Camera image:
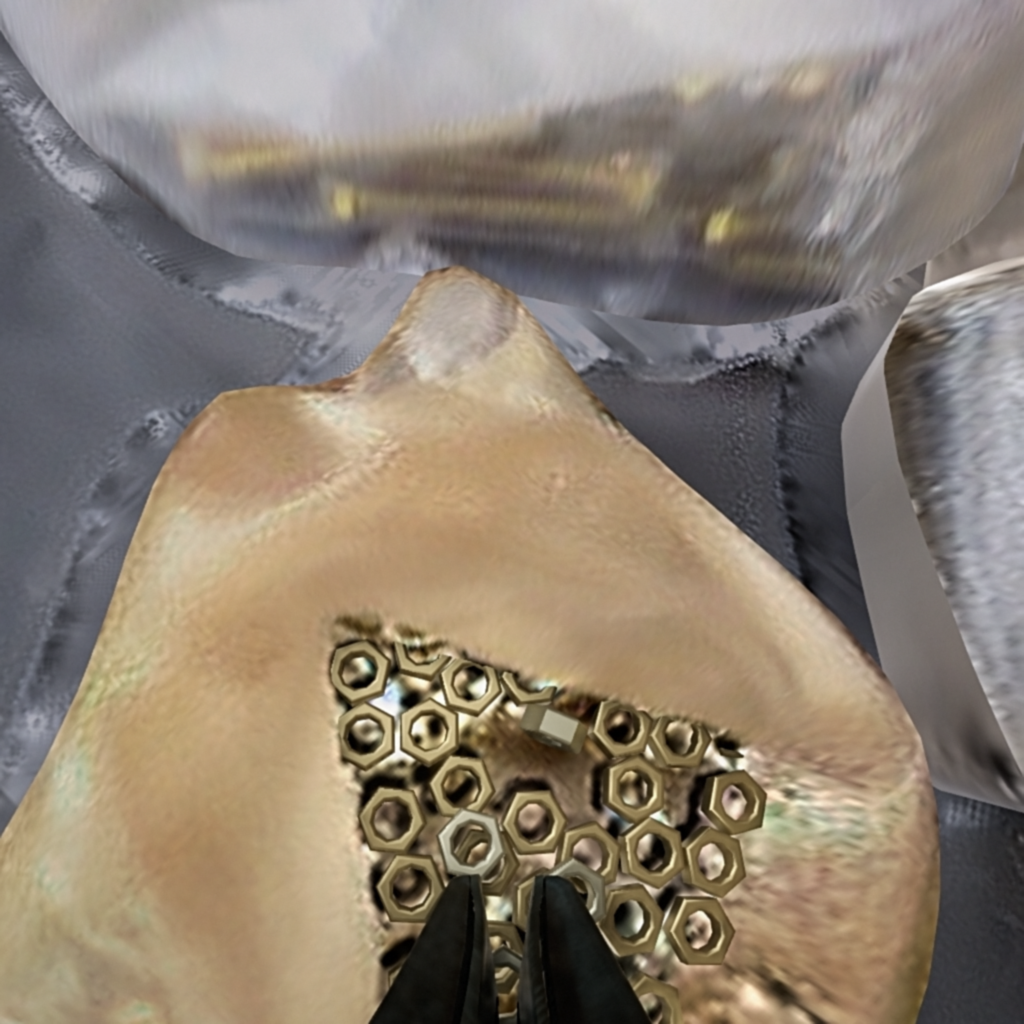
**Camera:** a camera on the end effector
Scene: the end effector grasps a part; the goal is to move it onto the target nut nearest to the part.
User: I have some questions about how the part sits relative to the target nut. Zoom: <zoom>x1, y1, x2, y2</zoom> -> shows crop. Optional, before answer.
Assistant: <zoom>410, 864, 570, 1024</zoom>
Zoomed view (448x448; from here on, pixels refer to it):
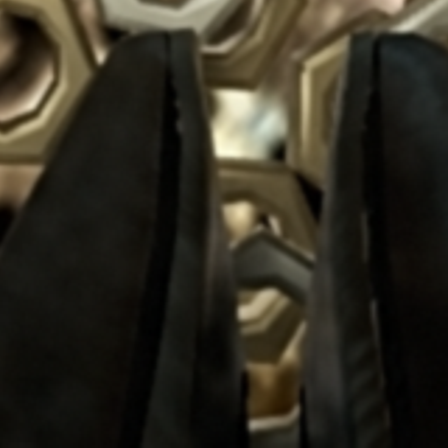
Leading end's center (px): (262, 350)
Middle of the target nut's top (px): (236, 263)
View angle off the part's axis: 5 degrees
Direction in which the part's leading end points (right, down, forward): [0.00, 0.43, 0.91]
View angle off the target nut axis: 10 degrees
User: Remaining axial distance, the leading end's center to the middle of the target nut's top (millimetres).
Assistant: Hard to tell when looking along the axis: about 4 to 17 mm. A side view would settle it.
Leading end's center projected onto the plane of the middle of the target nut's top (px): (233, 307)
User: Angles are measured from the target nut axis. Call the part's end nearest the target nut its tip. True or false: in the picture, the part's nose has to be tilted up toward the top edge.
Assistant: True
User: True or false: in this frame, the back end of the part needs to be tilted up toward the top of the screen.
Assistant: False
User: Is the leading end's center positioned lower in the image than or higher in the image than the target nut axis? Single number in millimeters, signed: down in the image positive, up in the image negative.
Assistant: 1.8
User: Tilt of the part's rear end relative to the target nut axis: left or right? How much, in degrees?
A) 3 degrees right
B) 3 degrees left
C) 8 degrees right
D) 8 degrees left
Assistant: D
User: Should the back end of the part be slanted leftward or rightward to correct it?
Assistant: It should be slanted rightward.
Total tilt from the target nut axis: 9 degrees
